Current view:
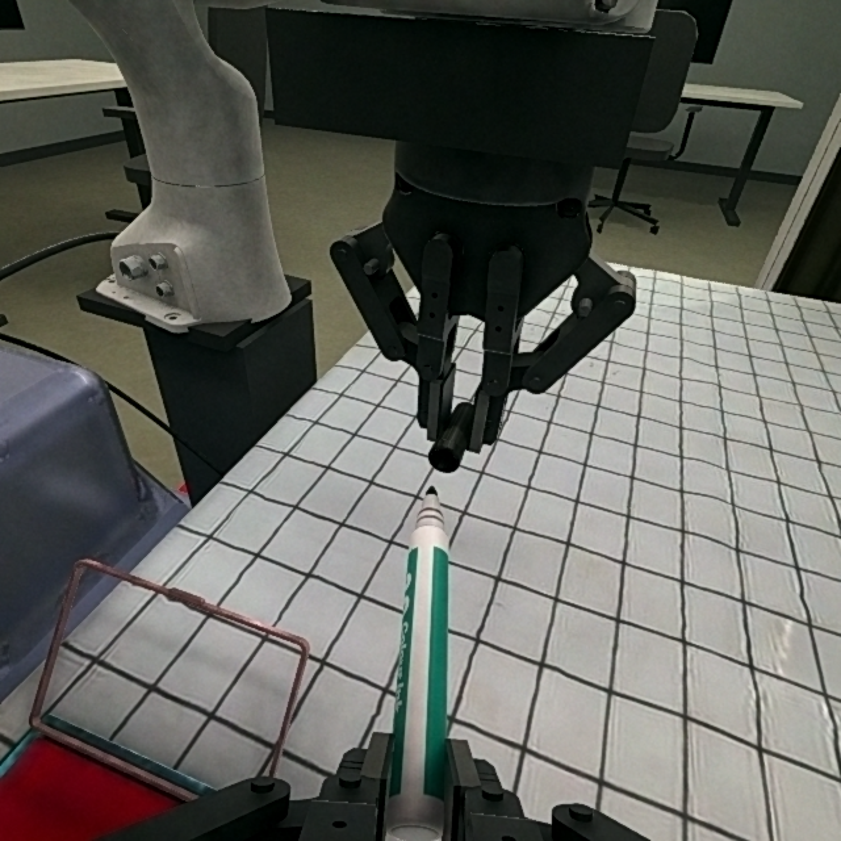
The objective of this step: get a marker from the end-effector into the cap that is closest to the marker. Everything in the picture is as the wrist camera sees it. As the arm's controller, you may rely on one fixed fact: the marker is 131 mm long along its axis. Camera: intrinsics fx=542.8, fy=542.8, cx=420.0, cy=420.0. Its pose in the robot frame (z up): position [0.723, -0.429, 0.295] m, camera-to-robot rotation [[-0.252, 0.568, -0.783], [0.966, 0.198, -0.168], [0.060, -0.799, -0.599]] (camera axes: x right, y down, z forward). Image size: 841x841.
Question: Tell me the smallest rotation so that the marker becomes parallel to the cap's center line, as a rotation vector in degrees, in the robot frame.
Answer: [0, -1, -16]

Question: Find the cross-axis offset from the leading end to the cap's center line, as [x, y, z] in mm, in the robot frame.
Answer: [0.0, 0.1, 2.1]

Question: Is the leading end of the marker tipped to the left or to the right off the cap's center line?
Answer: left

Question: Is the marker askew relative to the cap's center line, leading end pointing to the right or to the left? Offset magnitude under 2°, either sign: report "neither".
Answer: left

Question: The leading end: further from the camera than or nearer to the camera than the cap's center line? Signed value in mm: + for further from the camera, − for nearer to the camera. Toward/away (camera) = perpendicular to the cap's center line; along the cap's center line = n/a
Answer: 2.1

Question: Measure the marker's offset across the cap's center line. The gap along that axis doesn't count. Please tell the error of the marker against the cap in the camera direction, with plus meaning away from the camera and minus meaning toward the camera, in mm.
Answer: +2.1 mm

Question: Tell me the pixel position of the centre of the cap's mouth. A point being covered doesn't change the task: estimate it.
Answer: x=443, y=460

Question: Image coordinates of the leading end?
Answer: x=431, y=486

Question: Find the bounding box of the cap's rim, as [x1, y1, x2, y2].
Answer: [430, 449, 456, 471]

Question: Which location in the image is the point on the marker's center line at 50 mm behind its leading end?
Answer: x=427, y=578

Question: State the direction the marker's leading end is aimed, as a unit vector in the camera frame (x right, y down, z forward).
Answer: [0.05, -0.61, 0.79]

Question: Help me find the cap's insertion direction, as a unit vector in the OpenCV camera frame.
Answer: [0.32, -0.54, 0.78]

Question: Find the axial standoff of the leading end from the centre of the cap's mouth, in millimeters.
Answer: 17.3 mm

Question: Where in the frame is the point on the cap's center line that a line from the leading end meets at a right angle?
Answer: x=432, y=483

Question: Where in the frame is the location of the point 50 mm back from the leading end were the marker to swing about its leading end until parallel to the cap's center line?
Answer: x=392, y=569

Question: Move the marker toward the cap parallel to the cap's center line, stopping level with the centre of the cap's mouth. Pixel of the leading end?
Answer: x=442, y=463
